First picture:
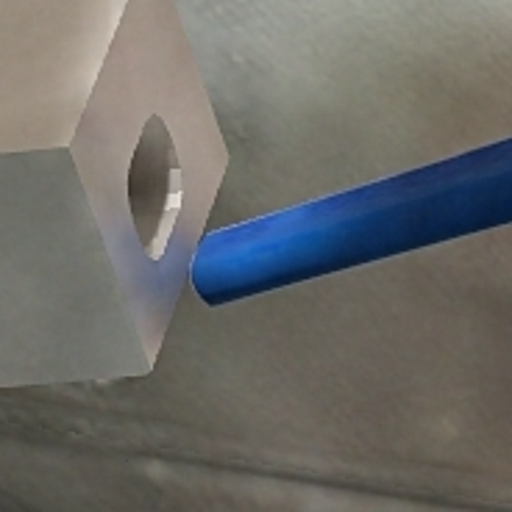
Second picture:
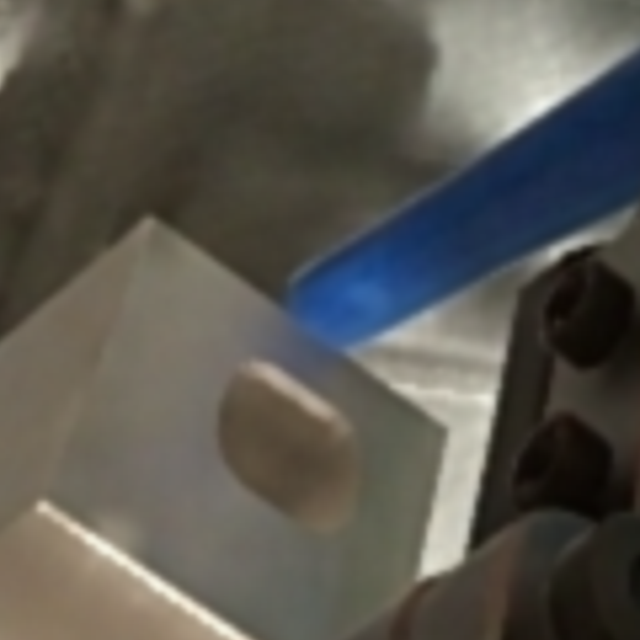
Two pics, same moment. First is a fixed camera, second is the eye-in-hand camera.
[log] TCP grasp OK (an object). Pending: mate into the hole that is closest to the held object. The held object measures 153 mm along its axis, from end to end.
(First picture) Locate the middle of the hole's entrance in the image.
[154, 186]
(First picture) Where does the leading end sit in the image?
[199, 274]
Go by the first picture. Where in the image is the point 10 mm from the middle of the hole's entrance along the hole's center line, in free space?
[247, 177]
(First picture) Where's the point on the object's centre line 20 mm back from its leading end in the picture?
[369, 221]
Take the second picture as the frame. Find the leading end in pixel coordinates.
[317, 315]
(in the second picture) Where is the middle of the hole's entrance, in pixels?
[290, 446]
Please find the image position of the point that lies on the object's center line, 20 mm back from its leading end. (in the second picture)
[437, 245]
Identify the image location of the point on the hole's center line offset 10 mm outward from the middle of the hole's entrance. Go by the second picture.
[361, 394]
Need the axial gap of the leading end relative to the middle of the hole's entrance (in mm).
0.6 mm
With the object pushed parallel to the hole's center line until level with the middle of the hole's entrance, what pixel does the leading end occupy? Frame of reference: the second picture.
[313, 318]
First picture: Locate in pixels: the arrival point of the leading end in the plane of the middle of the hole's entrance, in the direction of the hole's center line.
[193, 274]
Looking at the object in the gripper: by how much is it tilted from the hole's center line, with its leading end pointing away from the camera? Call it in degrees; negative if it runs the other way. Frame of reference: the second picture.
11
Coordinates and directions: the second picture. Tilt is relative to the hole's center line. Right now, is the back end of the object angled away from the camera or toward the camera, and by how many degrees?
Toward the camera, 11 degrees
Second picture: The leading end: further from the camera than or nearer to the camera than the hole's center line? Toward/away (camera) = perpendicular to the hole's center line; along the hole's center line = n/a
Further
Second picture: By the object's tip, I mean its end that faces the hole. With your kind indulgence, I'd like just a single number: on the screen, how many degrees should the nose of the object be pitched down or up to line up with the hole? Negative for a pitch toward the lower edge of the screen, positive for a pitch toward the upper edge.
-5°
